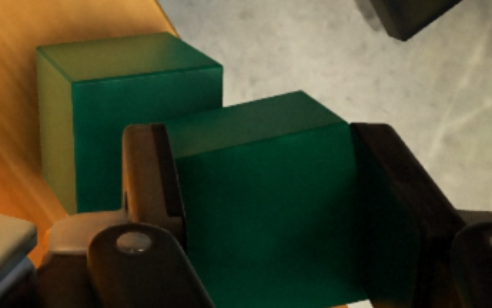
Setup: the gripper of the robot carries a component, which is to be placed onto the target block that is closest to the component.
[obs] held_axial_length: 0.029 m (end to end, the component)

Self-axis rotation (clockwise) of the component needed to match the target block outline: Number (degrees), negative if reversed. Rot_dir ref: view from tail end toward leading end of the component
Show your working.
Across its leading end, its midline runs from (160, 199) to (316, 165)
Matched to the target block, that would run from (159, 187) to (318, 177)
So it's rolled about 9° counterclockwise
So: 9

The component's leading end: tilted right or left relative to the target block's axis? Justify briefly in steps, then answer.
Leading end at (238, 182)
20 mm back along its center line: (260, 214)
If it were straight, that would be at (289, 226)
The difference has a component of 28.2 px left
At about 5.64 px/mm, that's 28.2 / 5.64 = 5.0 mm
Its tail end leans asin(5.0 / 20) = 14° that way, so its leading end points right
So: Right

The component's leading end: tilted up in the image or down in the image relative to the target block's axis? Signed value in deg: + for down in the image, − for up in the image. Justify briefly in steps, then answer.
Leading end at (238, 182)
20 mm back along its center line: (260, 214)
If it were straight, that would be at (289, 226)
The difference has a component of 12.9 px up in the image
At about 5.63 px/mm, that's 12.9 / 5.63 = 2.3 mm
Its tail end leans asin(2.3 / 20) = 7° that way, so its leading end points down in the image
So: 7

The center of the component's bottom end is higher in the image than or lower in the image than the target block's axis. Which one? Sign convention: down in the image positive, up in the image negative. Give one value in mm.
4.9

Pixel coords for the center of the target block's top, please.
(150, 149)

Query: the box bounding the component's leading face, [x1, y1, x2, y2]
[144, 88, 330, 272]

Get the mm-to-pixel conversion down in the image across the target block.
5.1

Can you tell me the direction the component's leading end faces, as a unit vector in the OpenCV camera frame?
[0.02, -0.19, 0.98]

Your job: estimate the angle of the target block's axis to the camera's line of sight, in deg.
28

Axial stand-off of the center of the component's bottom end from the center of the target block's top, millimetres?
7.6 mm

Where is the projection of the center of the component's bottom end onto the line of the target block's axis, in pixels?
(165, 163)

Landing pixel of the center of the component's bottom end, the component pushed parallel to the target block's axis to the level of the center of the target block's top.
(221, 168)

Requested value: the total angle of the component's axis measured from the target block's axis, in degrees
16
